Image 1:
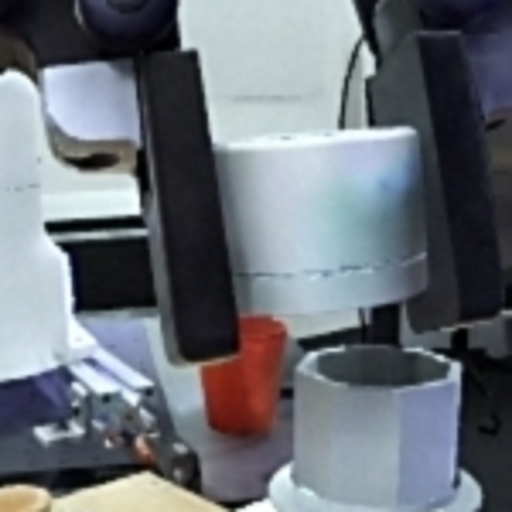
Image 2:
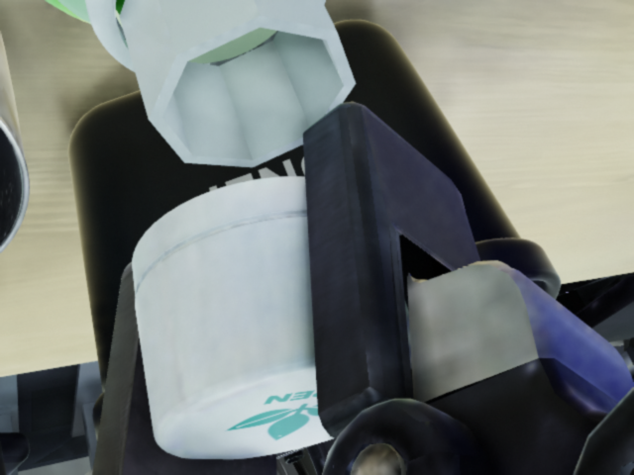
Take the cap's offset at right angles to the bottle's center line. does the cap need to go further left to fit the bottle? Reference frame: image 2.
no
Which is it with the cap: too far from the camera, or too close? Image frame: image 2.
Too far from the camera, 10.8 mm.
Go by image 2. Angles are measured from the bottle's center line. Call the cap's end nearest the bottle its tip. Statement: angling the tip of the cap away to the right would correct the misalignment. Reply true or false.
false
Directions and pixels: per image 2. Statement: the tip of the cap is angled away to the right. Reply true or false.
true
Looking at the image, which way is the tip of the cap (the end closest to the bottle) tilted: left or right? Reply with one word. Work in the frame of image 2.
right
